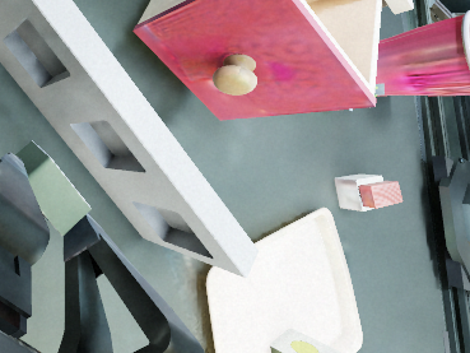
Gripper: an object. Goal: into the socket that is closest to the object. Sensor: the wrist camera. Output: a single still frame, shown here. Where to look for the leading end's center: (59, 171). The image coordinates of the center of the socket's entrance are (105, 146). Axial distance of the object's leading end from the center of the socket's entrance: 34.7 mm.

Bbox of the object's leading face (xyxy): [31, 139, 93, 210]
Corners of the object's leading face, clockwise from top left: (31, 139), (50, 156), (93, 210), (66, 182)
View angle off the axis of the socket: 64 degrees
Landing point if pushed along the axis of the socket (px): (95, 130)

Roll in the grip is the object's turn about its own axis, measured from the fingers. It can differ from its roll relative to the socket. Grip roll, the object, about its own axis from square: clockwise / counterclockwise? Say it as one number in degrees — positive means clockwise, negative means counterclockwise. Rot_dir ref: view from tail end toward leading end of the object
1

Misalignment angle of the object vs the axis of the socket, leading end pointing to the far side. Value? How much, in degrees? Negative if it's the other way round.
-14

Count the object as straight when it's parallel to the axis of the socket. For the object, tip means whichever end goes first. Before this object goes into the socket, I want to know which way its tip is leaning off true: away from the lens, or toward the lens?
Toward the lens

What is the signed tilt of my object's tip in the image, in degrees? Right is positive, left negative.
8°

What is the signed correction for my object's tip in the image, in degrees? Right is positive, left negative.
-8°

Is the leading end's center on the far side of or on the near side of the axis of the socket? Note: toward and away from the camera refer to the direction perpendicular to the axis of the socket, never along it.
Near side
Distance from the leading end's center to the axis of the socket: 0.0140 m
